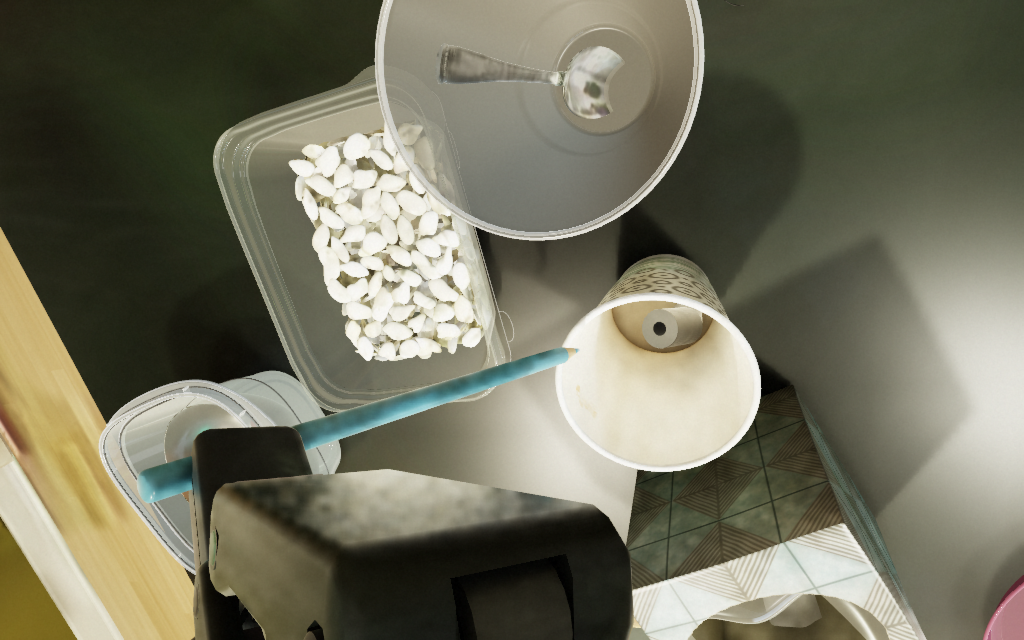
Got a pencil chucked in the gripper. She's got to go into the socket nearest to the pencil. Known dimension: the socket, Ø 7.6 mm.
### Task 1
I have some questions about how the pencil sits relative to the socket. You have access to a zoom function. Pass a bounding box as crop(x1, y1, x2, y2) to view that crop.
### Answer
crop(500, 280, 710, 490)
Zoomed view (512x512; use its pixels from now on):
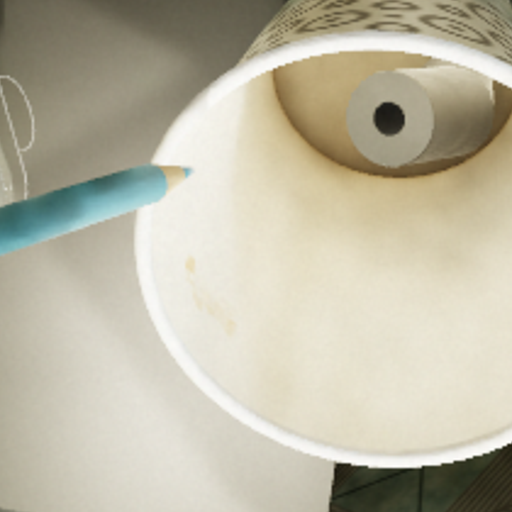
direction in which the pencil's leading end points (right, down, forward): [0.59, -0.12, 0.80]
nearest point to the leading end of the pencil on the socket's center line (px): [185, 143]
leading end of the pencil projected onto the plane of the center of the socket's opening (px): [395, 140]
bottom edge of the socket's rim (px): [391, 135]
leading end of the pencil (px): [192, 170]
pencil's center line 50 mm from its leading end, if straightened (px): [6, 197]
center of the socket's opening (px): [389, 118]
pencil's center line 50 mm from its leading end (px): [26, 222]

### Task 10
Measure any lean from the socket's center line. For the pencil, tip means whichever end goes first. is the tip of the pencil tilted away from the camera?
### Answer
yes

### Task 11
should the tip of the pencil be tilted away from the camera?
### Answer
no

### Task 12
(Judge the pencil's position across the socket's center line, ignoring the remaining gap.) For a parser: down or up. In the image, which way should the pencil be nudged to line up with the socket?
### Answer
up
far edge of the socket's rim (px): [373, 121]
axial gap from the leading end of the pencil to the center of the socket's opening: 78.4 mm
